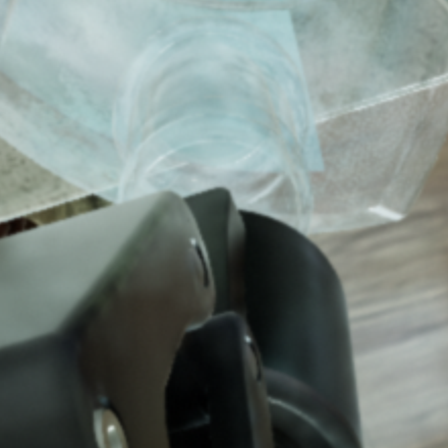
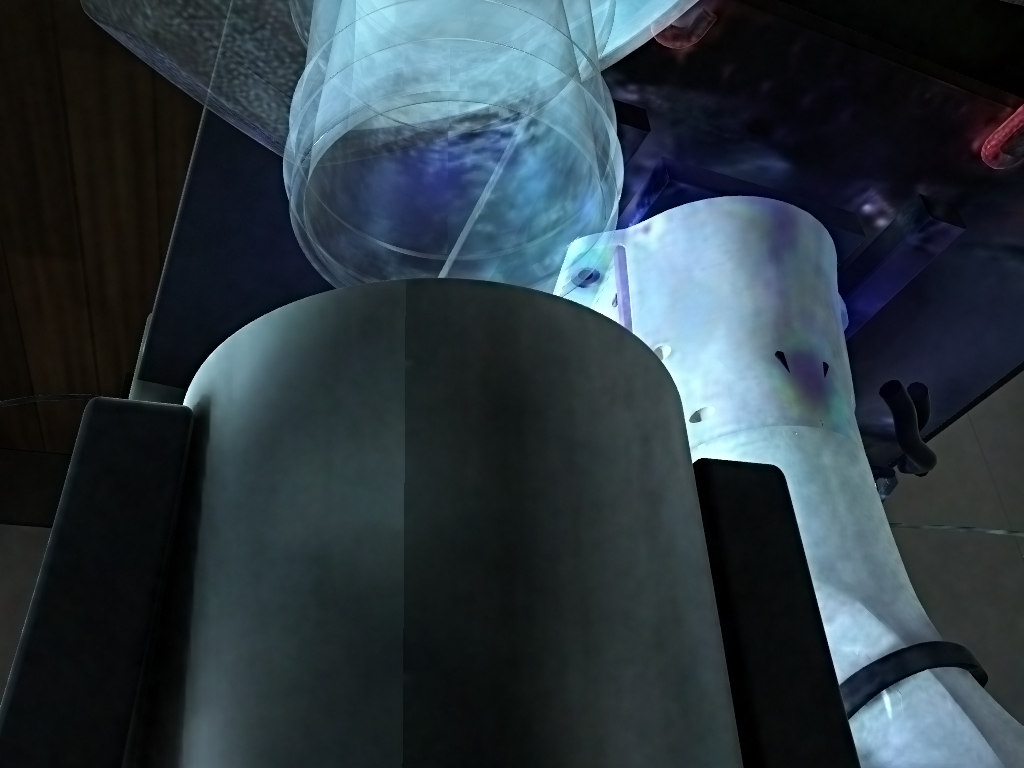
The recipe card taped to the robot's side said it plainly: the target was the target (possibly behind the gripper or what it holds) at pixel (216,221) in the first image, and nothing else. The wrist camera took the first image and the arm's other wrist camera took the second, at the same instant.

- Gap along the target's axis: 28.5 mm
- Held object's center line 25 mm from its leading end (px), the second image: [440, 724]
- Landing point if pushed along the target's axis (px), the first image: [215, 231]
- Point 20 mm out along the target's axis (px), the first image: [219, 281]
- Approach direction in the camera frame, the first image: [0.00, -0.51, 0.86]
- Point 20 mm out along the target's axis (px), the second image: [456, 373]
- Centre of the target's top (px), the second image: [455, 224]

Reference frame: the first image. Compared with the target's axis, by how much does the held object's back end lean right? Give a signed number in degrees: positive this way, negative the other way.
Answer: -1
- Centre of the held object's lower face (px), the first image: [219, 321]
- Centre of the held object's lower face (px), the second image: [437, 441]

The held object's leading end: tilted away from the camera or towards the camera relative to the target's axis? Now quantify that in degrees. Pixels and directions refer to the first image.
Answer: 0 degrees

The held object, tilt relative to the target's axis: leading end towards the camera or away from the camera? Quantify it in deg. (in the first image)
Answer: 0 degrees

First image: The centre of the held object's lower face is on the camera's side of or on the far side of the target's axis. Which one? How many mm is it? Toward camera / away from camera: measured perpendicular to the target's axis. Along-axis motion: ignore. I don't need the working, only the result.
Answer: Far side, 2.1 mm

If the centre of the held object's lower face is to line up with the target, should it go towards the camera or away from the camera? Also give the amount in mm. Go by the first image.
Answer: Towards, 2.1 mm
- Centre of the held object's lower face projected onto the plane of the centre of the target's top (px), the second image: [439, 215]
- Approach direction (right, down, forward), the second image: [-0.04, -0.79, 0.61]

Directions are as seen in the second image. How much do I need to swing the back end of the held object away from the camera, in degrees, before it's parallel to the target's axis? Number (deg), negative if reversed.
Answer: 1

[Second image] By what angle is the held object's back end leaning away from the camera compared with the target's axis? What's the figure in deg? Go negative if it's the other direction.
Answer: -1

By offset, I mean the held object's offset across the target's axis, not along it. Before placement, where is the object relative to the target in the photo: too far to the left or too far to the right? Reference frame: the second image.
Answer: It's too far to the left.

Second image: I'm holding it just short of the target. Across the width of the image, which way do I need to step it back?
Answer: To the right.
